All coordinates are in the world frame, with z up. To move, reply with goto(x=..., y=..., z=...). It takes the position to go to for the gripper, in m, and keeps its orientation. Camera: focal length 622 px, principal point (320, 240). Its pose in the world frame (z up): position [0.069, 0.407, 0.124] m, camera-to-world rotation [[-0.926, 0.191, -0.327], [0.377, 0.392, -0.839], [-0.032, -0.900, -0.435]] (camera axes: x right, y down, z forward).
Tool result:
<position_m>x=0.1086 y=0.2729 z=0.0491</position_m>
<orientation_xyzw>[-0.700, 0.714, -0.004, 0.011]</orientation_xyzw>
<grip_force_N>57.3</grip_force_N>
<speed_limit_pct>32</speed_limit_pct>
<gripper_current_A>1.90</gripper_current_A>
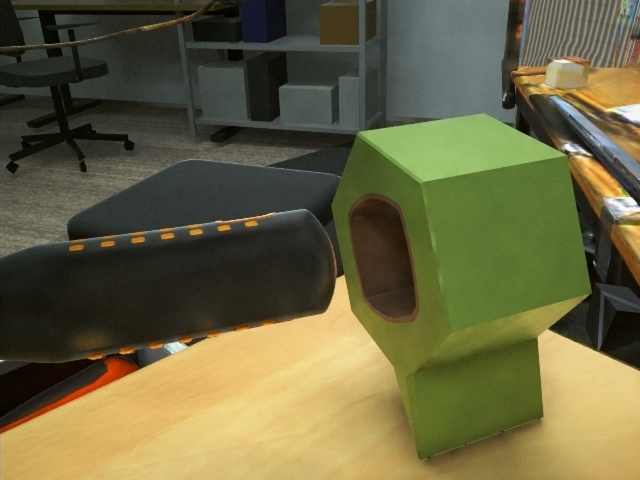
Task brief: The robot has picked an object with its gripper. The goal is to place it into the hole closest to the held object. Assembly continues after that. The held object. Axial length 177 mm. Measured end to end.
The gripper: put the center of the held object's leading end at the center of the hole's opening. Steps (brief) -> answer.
Now at x=0.1086 y=0.2729 z=0.0491
Move by x=-0.0133 y=0.0005 z=-0.0027
x: 0.1086 - 0.0133 = 0.0953
y: 0.2729 + 0.0005 = 0.2734
z: 0.0491 - 0.0027 = 0.0464
So: goto(x=0.0953, y=0.2734, z=0.0464)
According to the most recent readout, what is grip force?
57.3 N
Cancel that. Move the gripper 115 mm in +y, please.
goto(x=0.1086, y=0.3879, z=0.0491)
